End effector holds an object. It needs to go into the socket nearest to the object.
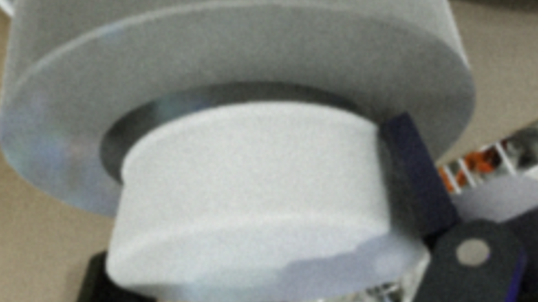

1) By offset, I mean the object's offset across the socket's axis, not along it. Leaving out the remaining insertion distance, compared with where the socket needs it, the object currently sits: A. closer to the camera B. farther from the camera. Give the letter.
A
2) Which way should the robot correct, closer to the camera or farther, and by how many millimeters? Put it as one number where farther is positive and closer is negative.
+3.9 mm
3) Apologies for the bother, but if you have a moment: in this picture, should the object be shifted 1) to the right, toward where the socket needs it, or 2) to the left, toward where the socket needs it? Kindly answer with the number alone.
2
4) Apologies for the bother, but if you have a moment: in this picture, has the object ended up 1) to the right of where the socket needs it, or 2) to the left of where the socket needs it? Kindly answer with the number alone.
1
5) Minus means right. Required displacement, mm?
4.9 mm
